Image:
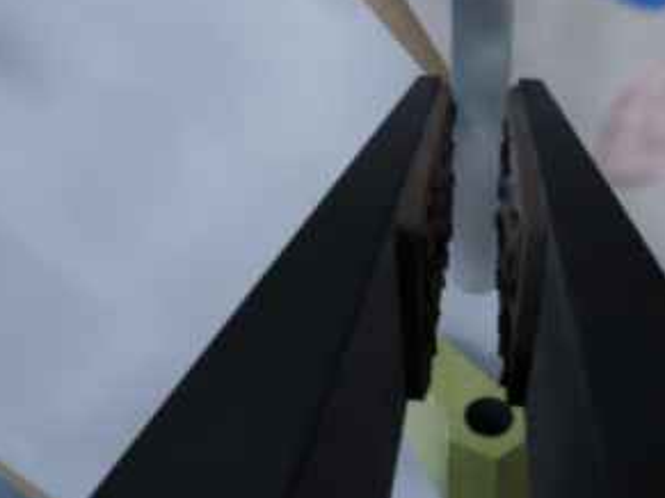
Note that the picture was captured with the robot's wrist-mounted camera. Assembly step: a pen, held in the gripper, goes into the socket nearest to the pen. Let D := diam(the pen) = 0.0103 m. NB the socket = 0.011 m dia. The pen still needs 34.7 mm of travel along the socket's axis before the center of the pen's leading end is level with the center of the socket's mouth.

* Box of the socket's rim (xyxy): [465, 397, 512, 435]
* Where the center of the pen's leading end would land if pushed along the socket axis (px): (474, 415)
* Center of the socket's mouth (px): (489, 415)
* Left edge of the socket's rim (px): (465, 414)
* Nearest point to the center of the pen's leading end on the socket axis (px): (492, 286)
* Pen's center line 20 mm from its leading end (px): (478, 194)
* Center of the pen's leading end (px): (476, 286)
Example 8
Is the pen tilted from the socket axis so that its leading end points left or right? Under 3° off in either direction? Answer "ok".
ok
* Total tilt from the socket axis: 2°
